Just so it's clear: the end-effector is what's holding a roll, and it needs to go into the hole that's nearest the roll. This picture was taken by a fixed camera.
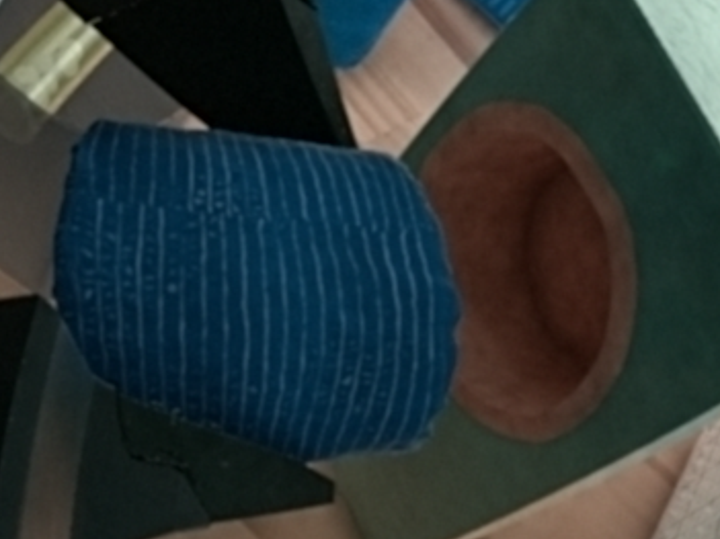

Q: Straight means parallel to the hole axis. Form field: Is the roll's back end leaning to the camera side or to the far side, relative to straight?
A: The back end leans 11° to the far side.
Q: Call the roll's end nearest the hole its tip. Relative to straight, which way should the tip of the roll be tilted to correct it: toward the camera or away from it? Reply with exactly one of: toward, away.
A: away
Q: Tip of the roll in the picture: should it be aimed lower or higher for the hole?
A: higher
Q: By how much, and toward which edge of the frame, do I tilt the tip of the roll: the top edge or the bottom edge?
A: 5° toward the top edge
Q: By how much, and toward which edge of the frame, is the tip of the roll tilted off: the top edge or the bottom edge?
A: 5° toward the bottom edge
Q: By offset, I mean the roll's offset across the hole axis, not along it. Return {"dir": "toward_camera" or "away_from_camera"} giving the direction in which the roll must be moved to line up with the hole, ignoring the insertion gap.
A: {"dir": "away_from_camera"}
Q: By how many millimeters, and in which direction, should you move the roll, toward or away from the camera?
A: 2.1 mm away from the camera
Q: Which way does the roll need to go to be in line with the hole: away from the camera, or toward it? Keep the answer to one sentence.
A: It needs to go away from the camera.
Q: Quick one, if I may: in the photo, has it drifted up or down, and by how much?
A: Down, 4.6 mm
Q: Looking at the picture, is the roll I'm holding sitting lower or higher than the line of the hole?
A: lower
